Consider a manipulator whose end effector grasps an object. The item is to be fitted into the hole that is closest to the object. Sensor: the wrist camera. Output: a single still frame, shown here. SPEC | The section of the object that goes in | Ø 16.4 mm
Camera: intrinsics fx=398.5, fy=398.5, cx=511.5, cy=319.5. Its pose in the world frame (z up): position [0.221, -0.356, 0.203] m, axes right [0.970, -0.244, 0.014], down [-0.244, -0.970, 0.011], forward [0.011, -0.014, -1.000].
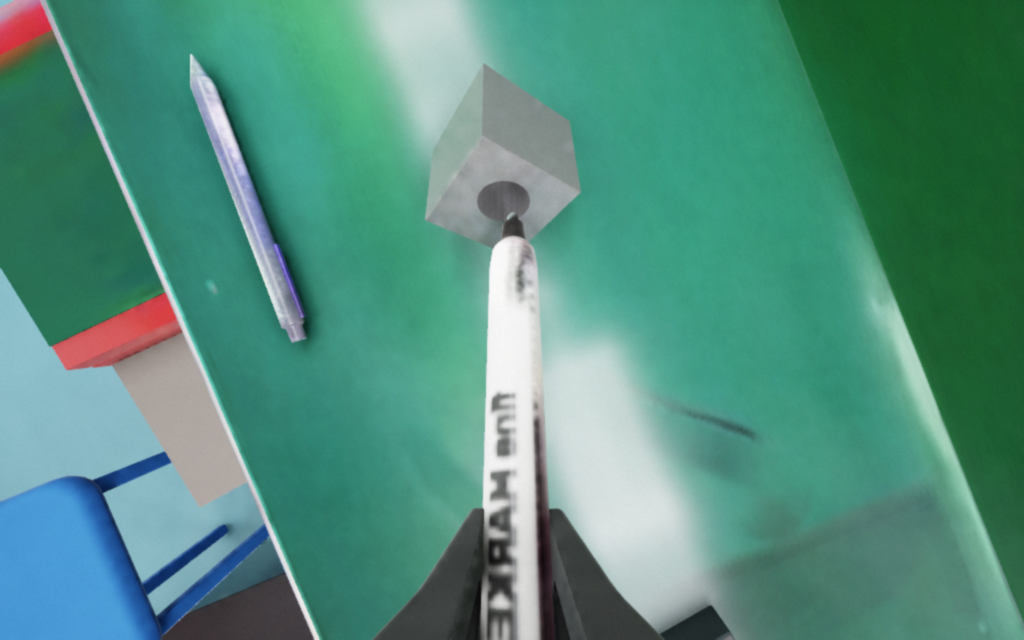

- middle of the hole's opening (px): [503, 202]
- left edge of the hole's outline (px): [476, 202]
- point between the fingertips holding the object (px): [516, 528]
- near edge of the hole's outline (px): [502, 180]
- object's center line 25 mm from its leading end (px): [513, 266]
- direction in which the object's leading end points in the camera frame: [-0.01, -0.86, 0.51]
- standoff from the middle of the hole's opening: 2.5 mm
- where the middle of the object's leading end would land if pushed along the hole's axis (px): [512, 208]
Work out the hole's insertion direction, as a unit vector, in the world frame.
[0.19, 0.84, -0.51]
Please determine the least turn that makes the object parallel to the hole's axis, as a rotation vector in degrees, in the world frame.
[1, 0, 1]
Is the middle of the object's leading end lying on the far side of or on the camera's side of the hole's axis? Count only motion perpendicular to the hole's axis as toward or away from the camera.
far side
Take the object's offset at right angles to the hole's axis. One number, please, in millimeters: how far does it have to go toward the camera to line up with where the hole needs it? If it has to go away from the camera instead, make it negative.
+3.5 mm
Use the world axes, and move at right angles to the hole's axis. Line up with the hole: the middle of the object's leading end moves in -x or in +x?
-x
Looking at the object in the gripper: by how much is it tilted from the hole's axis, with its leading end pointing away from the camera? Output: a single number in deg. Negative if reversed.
1
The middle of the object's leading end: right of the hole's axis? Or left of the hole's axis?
right
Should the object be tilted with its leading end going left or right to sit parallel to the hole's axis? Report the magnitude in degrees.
1 degree left
